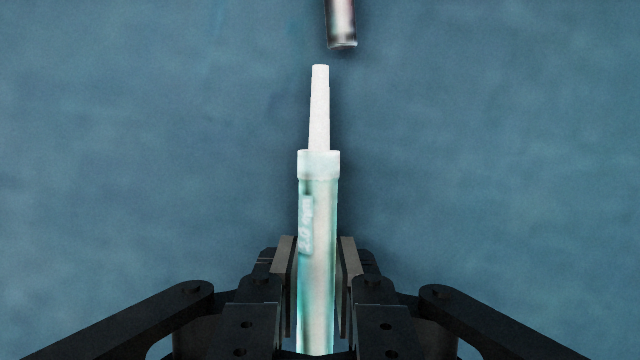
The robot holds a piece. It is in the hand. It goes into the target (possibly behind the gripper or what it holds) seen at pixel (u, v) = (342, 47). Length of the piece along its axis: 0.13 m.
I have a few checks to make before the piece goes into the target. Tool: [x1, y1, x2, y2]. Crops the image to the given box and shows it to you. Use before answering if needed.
[240, 20, 390, 170]
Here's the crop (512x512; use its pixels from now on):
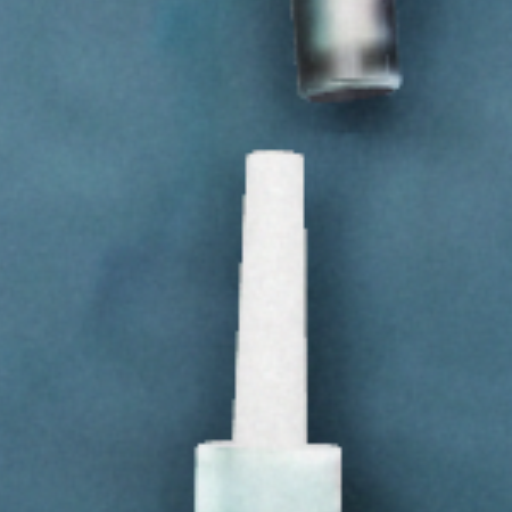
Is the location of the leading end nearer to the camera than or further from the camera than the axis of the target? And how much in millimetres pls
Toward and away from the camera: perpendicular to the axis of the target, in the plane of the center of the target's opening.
Hard to tell from this view: probably between 13.0 mm nearer and 1.0 mm nearer. I'd look again from closer, or from another side.
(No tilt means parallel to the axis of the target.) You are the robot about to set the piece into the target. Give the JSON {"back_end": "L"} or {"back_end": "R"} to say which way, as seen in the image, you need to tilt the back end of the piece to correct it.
{"back_end": "R"}
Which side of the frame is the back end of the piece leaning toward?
Left
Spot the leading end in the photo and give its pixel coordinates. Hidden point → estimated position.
[275, 156]
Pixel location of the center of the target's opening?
[349, 94]
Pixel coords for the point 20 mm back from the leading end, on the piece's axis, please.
[271, 346]
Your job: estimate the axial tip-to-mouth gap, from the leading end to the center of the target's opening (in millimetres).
5.8
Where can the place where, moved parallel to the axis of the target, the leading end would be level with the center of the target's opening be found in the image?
[270, 98]
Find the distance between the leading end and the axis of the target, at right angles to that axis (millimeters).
8.9
